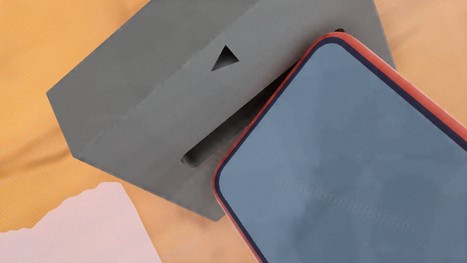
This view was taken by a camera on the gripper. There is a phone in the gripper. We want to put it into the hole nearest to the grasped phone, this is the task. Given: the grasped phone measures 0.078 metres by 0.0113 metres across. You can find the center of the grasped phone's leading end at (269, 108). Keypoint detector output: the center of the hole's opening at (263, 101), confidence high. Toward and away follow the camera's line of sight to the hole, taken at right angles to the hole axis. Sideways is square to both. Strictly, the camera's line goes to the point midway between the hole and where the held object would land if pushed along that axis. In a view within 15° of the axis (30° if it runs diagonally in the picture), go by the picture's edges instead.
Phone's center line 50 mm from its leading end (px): (354, 203)
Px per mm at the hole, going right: 2.6
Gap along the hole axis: 5.6 mm
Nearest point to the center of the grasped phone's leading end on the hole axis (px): (271, 110)
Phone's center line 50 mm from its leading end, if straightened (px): (350, 211)
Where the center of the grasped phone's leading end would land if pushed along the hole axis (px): (262, 98)
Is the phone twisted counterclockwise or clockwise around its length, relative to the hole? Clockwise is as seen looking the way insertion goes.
Counterclockwise
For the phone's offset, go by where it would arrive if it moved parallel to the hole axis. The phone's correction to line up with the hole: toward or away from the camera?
Away
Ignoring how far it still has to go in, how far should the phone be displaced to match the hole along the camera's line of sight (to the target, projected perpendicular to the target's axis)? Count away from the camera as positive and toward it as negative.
+2.0 mm
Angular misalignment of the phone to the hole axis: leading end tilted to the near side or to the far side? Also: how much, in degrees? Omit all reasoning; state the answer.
Far side, 4.2 deg
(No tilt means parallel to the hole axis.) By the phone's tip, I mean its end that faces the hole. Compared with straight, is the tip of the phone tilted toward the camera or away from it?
The tip is tilted 4.2° away from the camera.
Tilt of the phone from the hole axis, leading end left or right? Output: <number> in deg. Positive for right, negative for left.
-3.1
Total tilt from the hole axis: 5.2 deg
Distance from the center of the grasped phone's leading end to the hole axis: 2.0 mm
